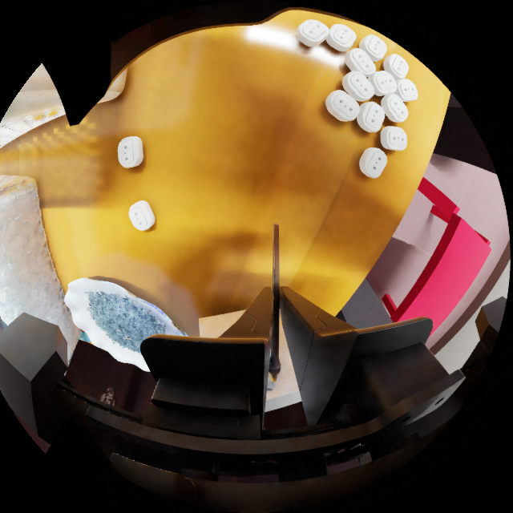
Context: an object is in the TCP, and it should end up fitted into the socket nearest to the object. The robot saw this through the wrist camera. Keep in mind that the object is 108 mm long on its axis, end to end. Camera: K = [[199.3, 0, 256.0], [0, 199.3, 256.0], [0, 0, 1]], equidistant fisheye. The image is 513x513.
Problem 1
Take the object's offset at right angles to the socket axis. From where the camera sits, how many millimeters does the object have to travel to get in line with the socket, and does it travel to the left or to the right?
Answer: 3.5 mm, to the left
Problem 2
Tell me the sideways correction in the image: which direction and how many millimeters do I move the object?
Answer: Left, 3.5 mm
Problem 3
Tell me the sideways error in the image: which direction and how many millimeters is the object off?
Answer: Right, 3.5 mm
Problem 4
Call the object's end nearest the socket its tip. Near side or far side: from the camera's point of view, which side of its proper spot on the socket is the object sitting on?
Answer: Far side
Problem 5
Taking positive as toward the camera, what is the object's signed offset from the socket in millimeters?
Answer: -3.2 mm
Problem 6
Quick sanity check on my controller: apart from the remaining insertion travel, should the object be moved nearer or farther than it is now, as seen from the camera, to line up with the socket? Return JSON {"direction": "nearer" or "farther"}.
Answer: {"direction": "nearer"}
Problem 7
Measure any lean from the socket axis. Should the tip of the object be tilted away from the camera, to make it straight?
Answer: Yes
